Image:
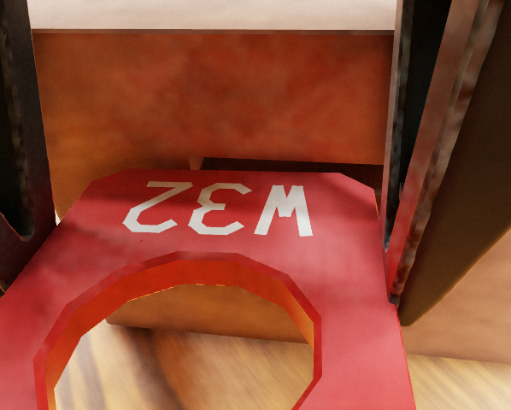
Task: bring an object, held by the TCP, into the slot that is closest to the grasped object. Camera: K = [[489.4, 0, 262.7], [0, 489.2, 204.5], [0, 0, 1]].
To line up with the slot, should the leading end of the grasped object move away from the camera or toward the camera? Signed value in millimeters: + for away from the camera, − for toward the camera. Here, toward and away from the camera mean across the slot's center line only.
-3.7

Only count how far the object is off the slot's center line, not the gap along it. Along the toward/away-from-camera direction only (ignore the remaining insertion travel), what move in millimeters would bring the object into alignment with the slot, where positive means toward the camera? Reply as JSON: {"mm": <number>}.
{"mm": 3.7}

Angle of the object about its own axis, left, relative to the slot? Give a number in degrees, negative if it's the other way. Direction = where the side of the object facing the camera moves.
-1

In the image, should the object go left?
No

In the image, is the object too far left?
Yes

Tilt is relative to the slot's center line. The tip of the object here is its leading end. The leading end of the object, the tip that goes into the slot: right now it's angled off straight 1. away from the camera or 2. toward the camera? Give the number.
1

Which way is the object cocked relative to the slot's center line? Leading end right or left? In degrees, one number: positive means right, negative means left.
-2

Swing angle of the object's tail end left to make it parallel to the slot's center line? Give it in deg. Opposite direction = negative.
+2

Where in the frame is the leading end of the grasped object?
(233, 184)

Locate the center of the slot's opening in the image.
(322, 177)

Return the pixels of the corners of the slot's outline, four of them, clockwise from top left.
(188, 156), (469, 168), (461, 199), (193, 185)

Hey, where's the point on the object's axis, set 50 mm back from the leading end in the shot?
(176, 387)

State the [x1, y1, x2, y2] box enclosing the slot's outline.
[188, 156, 469, 199]

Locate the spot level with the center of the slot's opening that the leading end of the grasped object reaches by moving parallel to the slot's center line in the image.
(236, 174)
